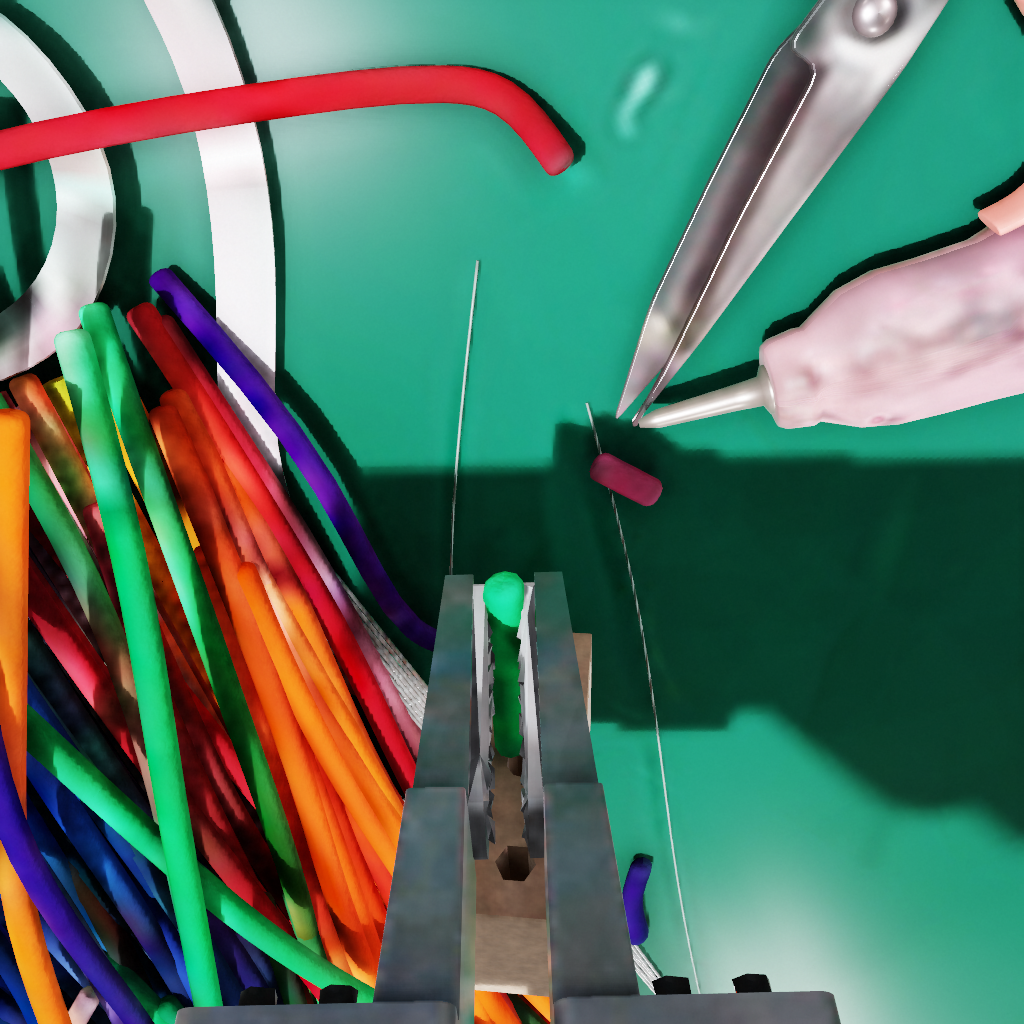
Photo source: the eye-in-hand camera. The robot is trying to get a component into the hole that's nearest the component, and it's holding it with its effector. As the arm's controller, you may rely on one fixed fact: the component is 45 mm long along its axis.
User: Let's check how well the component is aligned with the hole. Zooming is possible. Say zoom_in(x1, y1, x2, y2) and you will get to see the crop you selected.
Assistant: zoom_in(390, 640, 570, 820)
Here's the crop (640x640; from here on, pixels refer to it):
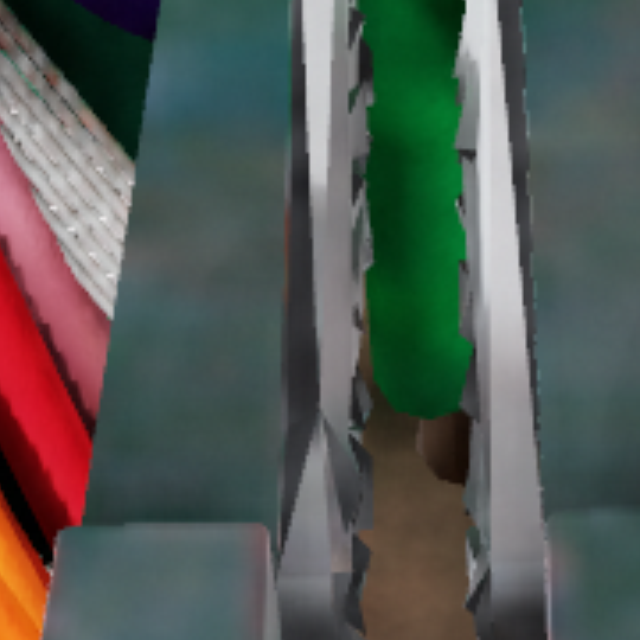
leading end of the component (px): [435, 379]
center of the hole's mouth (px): [485, 427]
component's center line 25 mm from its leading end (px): [418, 81]
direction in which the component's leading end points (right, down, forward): [0.03, 0.73, 0.68]
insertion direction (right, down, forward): [0.05, 0.74, 0.68]
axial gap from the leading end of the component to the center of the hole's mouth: 1.1 mm
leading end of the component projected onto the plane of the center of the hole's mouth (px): [436, 391]
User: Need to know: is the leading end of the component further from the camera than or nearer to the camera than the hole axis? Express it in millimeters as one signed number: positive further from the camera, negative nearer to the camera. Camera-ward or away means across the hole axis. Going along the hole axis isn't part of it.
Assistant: 2.4
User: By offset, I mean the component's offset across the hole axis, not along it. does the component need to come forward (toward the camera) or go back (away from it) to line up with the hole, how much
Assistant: forward, 2.4 mm
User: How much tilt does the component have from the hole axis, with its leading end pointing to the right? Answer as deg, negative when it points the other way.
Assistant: -1
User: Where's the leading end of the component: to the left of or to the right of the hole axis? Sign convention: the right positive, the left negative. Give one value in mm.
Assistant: -2.4
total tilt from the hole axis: 1 degree
